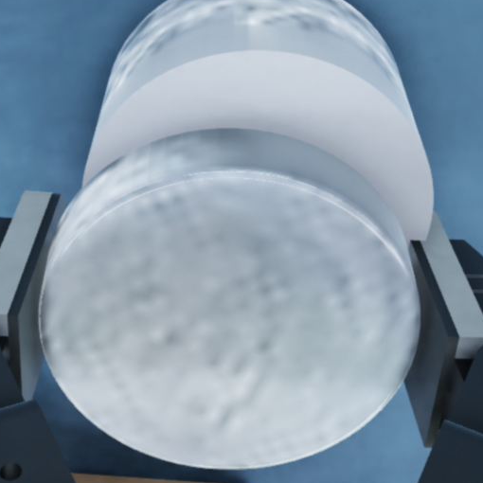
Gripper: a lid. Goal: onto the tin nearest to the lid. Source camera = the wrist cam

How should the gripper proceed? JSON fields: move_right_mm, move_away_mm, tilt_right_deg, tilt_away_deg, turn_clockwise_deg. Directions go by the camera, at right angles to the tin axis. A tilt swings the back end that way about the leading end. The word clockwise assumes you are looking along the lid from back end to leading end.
{"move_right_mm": 4.7, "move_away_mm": -13.1, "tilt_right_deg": -1, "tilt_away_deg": 1, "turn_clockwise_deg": 0}
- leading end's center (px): (227, 287)
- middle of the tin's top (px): (255, 210)
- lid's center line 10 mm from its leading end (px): (228, 325)
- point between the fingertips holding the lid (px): (225, 246)
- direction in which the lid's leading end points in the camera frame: [0.03, -0.46, 0.89]
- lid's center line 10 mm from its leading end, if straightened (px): (226, 326)
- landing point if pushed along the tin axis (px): (227, 273)
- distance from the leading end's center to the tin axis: 13.9 mm
